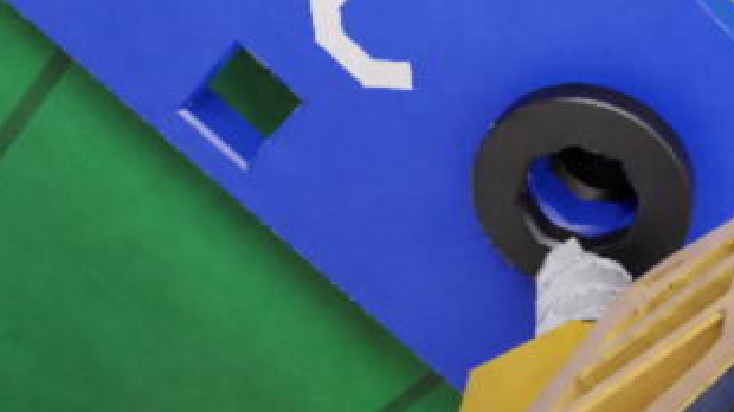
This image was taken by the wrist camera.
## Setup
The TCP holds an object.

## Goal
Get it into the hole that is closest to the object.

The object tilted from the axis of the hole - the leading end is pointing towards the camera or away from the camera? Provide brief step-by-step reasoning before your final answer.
Leading end at (583, 275)
10 mm back along its center line: (586, 326)
If it were straight, that would be at (562, 330)
The difference has a component of 10.9 px towards the camera
At about 7.76 px/mm, that's 10.9 / 7.76 = 1.4 mm
Its back end leans asin(1.4 / 10) = 8° that way, so its leading end points away from the camera
Answer: away
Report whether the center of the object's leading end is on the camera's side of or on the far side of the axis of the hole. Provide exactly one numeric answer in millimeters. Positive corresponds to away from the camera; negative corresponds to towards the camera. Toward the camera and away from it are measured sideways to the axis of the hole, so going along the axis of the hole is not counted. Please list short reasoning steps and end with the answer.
Leading end at (583, 275), hole at (578, 202)
Gap along the axis ≈ 2.3 mm
Pushed straight in, it lands at (587, 263)
Its miss has a component of 53.2 px away from the camera
Scale that way ≈ 7.71 px/mm
Offset = 53.2 / 7.71 = 6.9 mm
Answer: 6.9
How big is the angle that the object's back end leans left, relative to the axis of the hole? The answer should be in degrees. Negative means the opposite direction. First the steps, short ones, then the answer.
Leading end at (583, 275)
10 mm back along its center line: (586, 326)
If it were straight, that would be at (562, 330)
The difference has a component of 20.7 px right
At about 9.93 px/mm, that's 20.7 / 9.93 = 2.1 mm
Its back end leans asin(2.1 / 10) = 12° that way, so its leading end points left
Answer: -12
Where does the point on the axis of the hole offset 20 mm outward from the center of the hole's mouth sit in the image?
(531, 311)
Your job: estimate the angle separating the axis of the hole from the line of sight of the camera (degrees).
33
